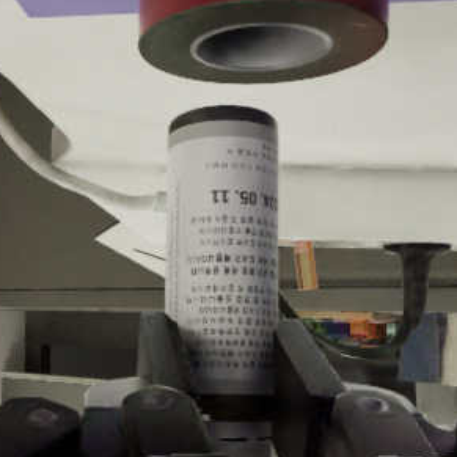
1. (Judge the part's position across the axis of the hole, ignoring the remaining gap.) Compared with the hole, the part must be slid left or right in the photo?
Right
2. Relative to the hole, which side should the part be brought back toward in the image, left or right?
Right
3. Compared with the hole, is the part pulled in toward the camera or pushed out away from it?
Pushed out
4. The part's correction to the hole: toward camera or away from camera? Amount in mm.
Toward camera, 2.8 mm.
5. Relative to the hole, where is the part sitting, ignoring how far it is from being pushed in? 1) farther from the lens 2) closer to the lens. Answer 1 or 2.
1
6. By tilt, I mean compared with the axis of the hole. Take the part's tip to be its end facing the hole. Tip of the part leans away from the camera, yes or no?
Yes
